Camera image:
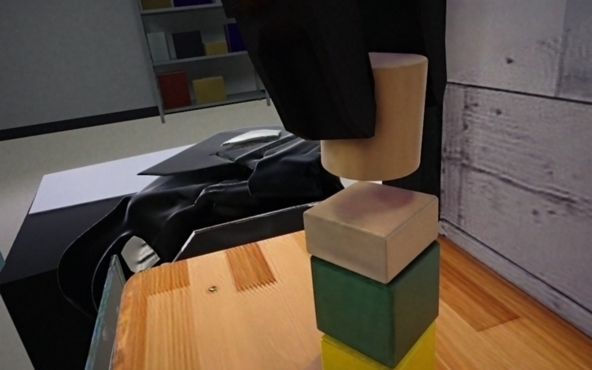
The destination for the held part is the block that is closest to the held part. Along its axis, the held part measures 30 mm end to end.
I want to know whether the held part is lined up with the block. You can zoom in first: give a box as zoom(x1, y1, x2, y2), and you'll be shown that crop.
zoom(260, 0, 520, 260)
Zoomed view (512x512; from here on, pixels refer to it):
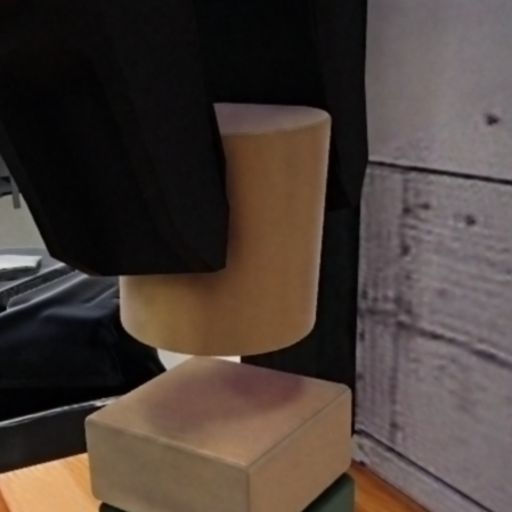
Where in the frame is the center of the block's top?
[217, 399]
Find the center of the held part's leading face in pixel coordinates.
[215, 319]
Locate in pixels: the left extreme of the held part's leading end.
[121, 319]
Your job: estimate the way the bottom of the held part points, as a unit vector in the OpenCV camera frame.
[0.05, 0.91, 0.42]
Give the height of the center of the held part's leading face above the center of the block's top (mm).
11.1 mm
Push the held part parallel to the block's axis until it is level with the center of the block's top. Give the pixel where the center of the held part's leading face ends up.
[218, 385]
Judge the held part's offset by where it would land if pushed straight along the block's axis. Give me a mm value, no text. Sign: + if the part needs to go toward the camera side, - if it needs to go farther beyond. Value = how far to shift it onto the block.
5.4
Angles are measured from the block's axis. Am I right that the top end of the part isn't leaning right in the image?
No
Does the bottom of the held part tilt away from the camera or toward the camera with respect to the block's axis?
Away
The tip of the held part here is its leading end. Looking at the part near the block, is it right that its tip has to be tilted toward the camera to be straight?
Yes
